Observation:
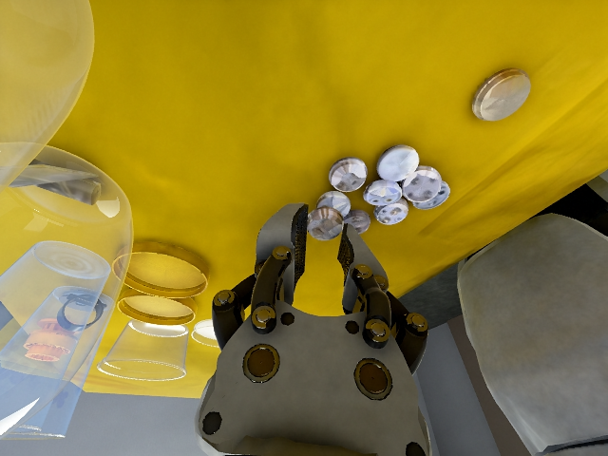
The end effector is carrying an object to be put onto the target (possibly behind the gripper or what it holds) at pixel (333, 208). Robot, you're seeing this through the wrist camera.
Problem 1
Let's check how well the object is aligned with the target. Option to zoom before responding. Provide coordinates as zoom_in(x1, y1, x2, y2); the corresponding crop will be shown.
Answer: zoom_in(280, 140, 380, 240)
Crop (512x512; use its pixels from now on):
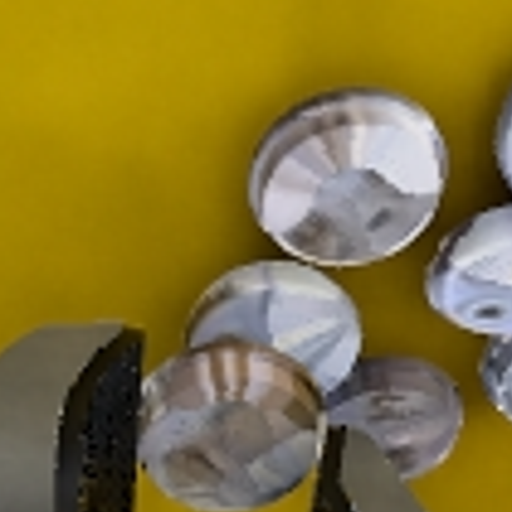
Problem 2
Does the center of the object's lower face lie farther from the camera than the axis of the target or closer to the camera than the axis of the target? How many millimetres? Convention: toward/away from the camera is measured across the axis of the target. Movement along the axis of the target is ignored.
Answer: 6 mm closer
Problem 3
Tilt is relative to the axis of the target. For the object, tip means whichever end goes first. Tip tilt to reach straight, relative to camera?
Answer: 9° toward the camera.
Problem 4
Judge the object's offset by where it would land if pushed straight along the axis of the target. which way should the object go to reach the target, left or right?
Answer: right
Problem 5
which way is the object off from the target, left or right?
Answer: left
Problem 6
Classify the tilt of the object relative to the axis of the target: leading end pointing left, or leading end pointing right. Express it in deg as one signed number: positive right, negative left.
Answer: -1
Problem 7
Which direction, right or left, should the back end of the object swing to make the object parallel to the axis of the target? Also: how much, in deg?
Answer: 1° left
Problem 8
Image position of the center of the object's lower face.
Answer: (227, 417)
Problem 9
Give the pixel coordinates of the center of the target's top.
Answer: (272, 350)
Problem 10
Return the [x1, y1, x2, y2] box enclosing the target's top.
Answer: [184, 283, 362, 410]
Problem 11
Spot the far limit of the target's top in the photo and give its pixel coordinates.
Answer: (278, 410)
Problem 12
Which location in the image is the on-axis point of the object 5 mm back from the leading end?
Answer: (229, 441)
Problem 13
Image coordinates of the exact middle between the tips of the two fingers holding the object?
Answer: (226, 434)
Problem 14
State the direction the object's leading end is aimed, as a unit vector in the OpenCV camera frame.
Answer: [-0.01, -0.63, 0.78]
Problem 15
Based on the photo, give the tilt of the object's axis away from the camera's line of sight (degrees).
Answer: 38
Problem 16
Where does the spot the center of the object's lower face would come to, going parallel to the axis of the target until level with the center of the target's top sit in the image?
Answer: (217, 327)
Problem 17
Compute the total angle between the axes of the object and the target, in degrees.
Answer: 9
